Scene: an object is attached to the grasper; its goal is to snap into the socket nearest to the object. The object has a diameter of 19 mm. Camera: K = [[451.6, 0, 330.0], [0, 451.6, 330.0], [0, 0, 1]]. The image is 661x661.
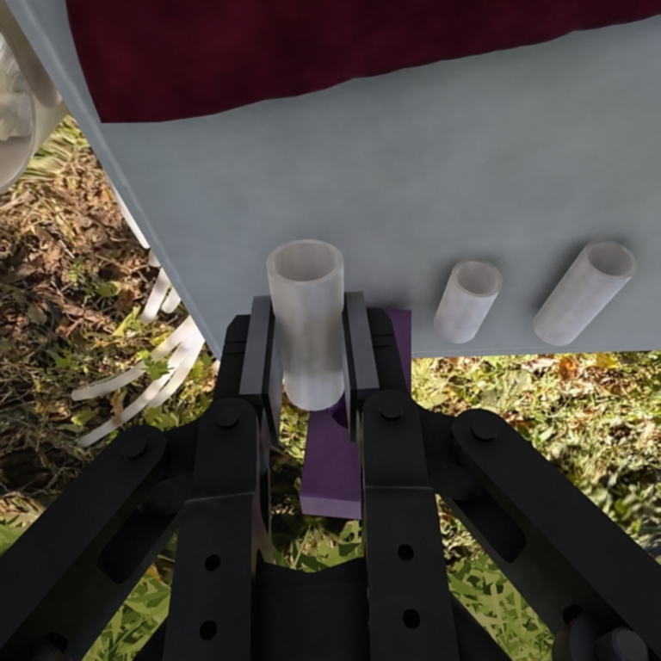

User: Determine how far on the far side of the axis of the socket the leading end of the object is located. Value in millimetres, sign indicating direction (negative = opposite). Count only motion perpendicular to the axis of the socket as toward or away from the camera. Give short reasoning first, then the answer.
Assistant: Leading end at [314, 386], socket at [356, 402]
Gap along the axis ≈ 27.9 mm
Pushed straight in, it lands at [315, 417]
Its miss has a component of 17.8 px towards the camera
Scale that way ≈ 2.47 px/mm
Offset = 17.8 / 2.47 = 7.2 mm
=> -7.2
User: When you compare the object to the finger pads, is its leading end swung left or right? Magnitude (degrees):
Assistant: 0°
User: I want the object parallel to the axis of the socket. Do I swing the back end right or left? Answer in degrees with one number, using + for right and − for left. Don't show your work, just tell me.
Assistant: 3
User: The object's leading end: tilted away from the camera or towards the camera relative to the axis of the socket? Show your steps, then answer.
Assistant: Leading end at [314, 386]
50 mm back along its center line: [304, 261]
If it were straight, that would be at [312, 296]
The difference has a component of 37.9 px away from the camera
At about 3.31 px/mm, that's 37.9 / 3.31 = 11.5 mm
Its back end leans asin(11.5 / 50) = 13° that way, so its leading end points towards the camera
=> Towards
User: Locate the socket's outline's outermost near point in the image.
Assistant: [355, 430]
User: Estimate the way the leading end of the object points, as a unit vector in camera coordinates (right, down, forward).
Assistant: [0.03, 0.71, 0.71]
